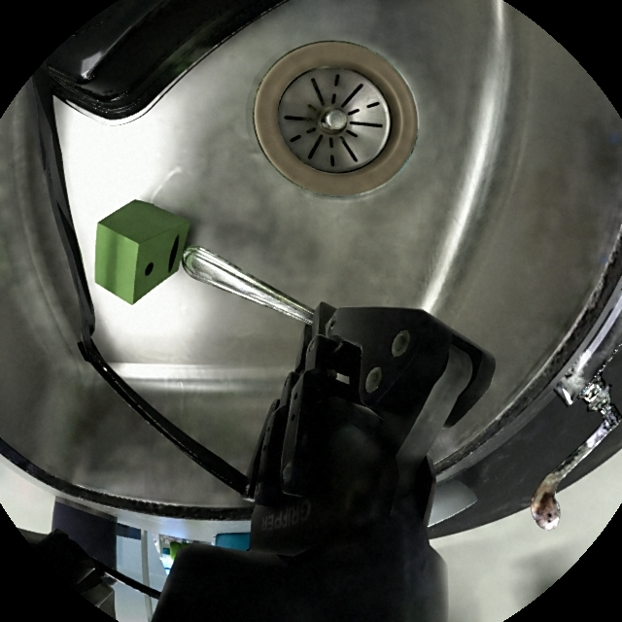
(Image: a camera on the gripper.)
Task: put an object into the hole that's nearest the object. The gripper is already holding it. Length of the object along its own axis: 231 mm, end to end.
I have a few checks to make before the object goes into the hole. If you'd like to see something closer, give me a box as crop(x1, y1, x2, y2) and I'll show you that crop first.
crop(160, 200, 300, 340)
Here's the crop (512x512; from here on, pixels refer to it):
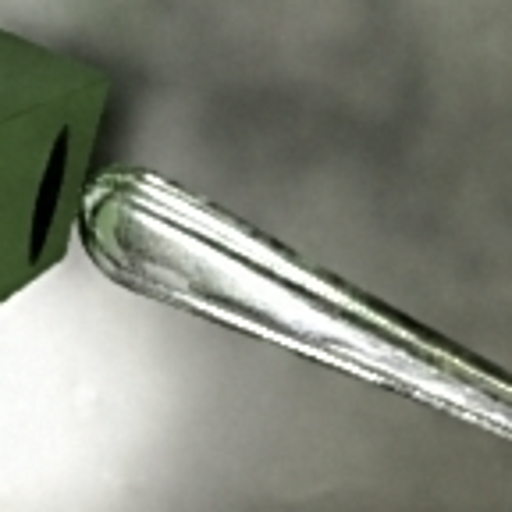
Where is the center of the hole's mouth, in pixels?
(47, 197)
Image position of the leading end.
(80, 200)
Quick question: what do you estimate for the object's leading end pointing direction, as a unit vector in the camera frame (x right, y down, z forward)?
[-0.89, -0.43, -0.15]
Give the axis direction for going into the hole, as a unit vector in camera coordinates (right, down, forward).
[-0.89, -0.43, -0.15]
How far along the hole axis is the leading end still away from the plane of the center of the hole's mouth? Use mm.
6.0 mm
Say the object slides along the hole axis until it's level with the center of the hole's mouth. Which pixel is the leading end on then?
(52, 187)
